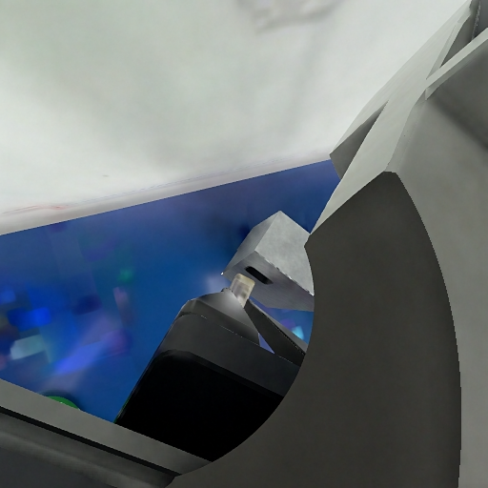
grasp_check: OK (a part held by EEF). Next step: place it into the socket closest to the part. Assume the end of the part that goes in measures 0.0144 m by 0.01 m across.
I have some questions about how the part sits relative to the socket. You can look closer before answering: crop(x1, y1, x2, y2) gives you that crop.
crop(210, 220, 310, 320)
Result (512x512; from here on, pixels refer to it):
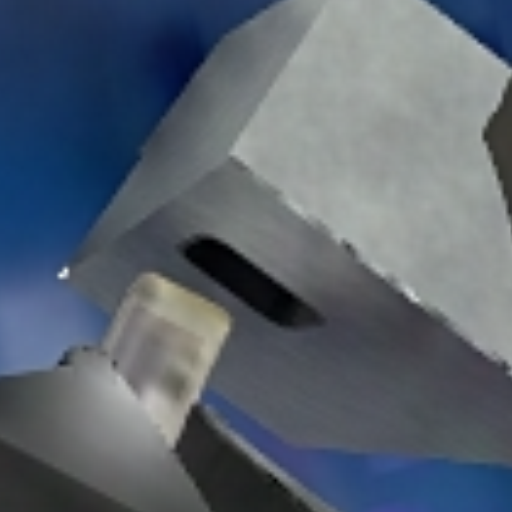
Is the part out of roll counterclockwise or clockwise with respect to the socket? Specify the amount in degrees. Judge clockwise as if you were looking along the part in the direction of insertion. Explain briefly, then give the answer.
Across its leading end, its midline runs from (139, 269) to (230, 318)
Matched to the socket, that would run from (140, 268) to (228, 318)
So it's rolled about 7° counterclockwise
So: 7 deg counterclockwise
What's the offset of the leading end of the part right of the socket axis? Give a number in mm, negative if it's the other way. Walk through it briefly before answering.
Leading end at (184, 294), socket at (248, 284)
Gap along the axis ≈ 6.4 mm
Pushed straight in, it lands at (208, 256)
Its miss has a component of 48.6 px left
Scale that way ≈ 7.25 px/mm
Offset = 48.6 / 7.25 = 6.7 mm
So: -6.7
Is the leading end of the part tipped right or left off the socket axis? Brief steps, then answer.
Leading end at (184, 294)
10 mm back along its center line: (153, 361)
If it were straight, that would be at (145, 356)
The difference has a component of 8.8 px right
At about 7.65 px/mm, that's 8.8 / 7.65 = 1.2 mm
Its back end leans asin(1.2 / 10) = 7° that way, so its leading end points left
So: Left
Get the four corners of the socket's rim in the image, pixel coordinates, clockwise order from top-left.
(176, 251), (211, 233), (327, 319), (280, 328)
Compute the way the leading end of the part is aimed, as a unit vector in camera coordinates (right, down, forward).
[0.42, -0.81, 0.42]
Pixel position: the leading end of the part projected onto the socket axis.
(225, 322)
